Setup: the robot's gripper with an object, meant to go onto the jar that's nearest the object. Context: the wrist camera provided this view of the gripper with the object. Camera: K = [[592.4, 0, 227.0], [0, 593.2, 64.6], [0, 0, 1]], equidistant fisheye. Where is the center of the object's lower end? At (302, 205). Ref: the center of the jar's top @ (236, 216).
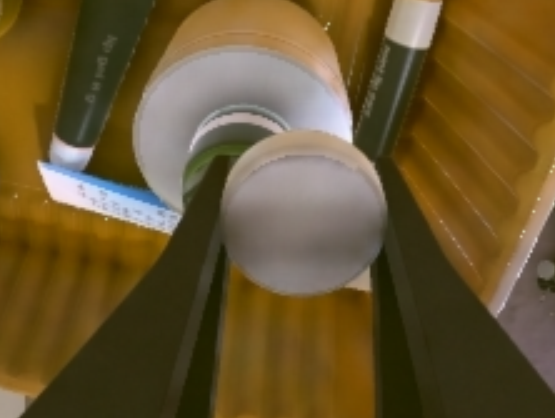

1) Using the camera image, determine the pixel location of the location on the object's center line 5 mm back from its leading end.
(303, 216)
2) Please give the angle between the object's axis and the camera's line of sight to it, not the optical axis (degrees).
24
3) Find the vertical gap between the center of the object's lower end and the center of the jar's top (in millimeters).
14.2
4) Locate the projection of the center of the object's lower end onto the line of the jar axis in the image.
(231, 255)
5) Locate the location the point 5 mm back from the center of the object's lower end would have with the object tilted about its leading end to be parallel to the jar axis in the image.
(303, 220)
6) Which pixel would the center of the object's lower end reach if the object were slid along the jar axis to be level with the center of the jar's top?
(301, 168)
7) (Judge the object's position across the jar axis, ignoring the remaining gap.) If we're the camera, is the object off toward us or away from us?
toward us
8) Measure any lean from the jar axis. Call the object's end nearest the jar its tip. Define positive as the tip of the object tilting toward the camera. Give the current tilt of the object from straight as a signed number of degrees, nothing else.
-11
